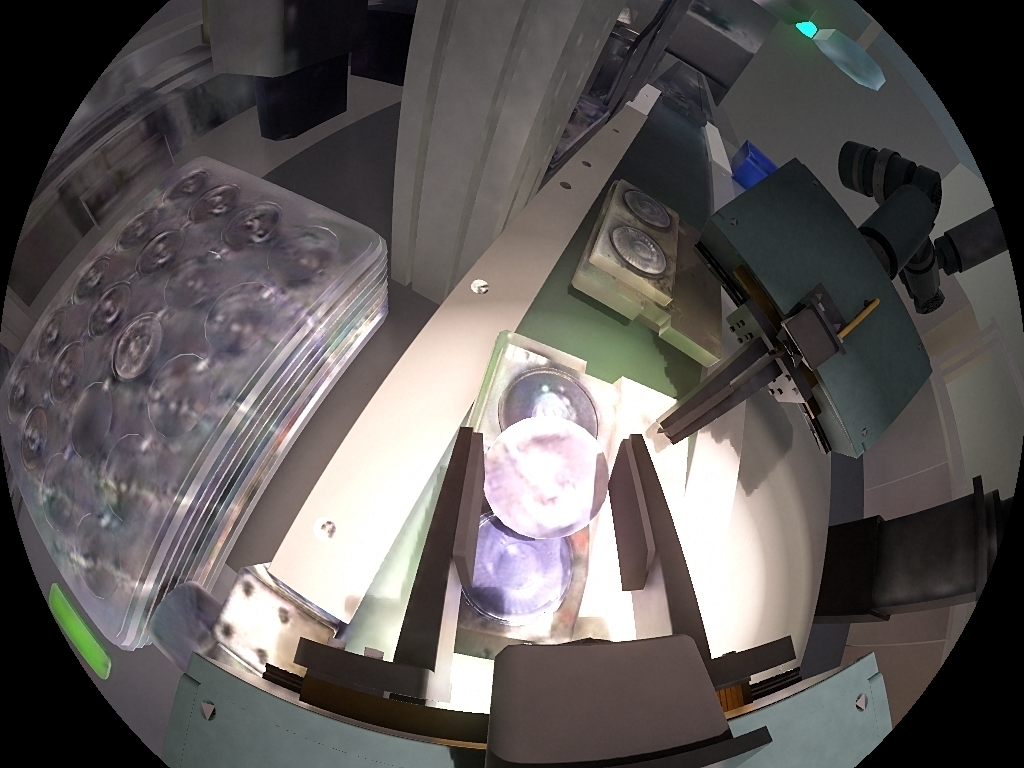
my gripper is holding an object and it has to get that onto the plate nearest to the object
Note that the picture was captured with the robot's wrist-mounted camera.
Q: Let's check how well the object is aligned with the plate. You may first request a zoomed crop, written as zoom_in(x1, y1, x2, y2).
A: zoom_in(360, 138, 990, 768)
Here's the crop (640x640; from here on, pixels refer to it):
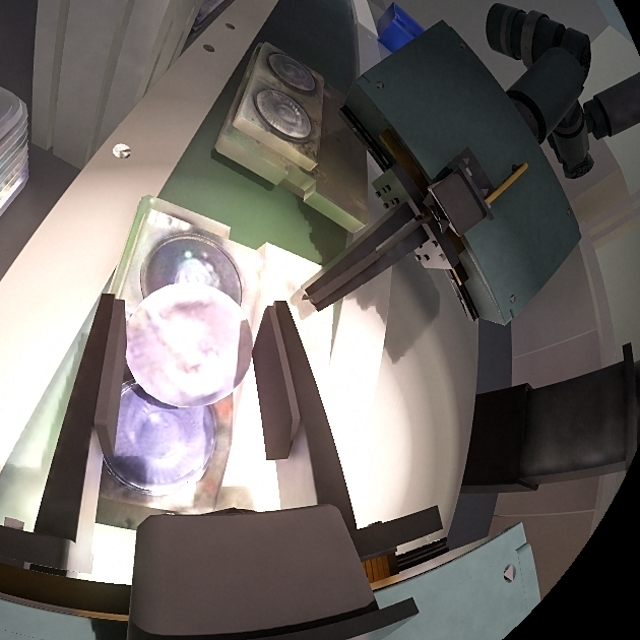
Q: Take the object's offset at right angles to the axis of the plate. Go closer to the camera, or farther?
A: Farther.
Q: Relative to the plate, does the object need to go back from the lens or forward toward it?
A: Back from the lens, 3.5 mm.
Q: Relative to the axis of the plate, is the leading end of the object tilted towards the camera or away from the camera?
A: Away
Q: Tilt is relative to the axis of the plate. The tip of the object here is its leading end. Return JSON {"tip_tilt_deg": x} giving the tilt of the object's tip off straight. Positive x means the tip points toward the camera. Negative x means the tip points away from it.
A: {"tip_tilt_deg": -14.6}
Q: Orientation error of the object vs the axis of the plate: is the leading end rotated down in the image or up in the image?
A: Down
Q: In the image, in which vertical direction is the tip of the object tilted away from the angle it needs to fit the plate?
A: Down
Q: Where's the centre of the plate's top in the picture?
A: (180, 358)
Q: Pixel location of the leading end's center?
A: (189, 343)
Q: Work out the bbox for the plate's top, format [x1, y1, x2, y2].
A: [61, 206, 265, 516]
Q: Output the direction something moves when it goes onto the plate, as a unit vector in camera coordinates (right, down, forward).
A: [-0.27, 0.39, 0.88]
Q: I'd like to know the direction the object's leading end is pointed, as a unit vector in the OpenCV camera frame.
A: [0.01, 0.44, 0.90]
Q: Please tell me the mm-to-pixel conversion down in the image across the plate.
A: 2.4
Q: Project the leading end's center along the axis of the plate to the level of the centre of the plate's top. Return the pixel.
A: (169, 351)
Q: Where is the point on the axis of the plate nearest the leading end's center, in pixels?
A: (202, 350)
